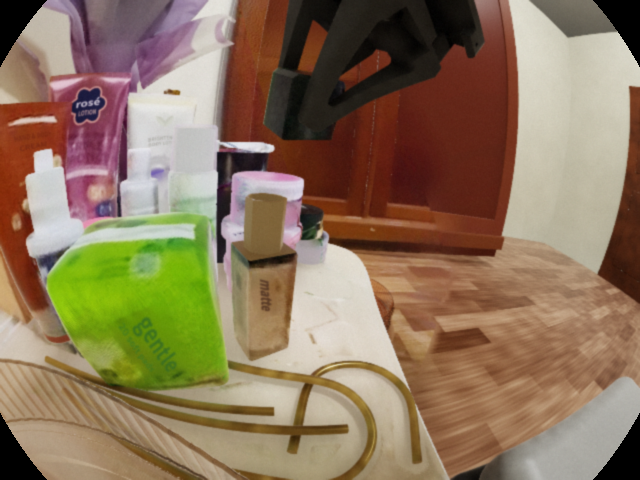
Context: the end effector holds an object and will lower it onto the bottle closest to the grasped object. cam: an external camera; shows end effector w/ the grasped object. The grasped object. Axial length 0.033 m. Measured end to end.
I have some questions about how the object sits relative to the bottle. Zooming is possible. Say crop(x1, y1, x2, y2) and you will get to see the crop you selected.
crop(200, 30, 420, 250)
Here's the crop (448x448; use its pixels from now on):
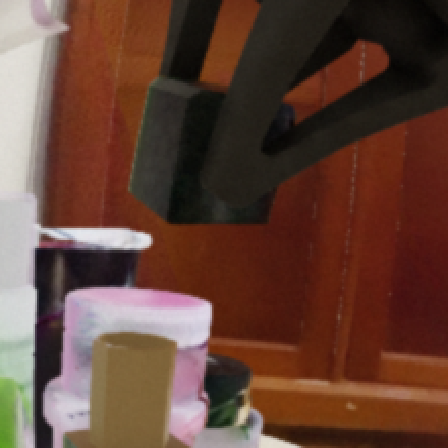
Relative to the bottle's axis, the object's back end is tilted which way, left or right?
right
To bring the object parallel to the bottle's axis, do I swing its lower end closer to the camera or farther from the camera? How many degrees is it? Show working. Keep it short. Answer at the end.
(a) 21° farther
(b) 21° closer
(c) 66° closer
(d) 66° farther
If it were straight, the object would be seen about 94° from end-on
It's seen about 73° from end-on
Its back end leans 94 - 73 = 21° closer to the camera, so its lower end points farther from the camera
Answer: b
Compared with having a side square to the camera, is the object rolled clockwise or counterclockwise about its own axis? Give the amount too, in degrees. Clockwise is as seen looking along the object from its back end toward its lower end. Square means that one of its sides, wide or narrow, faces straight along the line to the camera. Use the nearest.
33° counterclockwise
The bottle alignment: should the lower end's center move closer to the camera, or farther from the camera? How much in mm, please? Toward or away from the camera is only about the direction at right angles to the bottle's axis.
Unclear from this view: probably between 11.0 mm closer and 1.0 mm farther. I'd look again from closer, or from another side.
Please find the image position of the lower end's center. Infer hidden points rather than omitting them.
(197, 205)
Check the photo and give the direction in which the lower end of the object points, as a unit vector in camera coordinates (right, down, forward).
[-0.24, 0.73, 0.64]
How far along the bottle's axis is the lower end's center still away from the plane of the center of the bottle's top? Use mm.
38.3 mm
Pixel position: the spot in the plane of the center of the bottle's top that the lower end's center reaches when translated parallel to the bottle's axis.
(181, 339)
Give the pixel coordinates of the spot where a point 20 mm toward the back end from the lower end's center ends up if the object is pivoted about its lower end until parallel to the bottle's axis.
(207, 136)
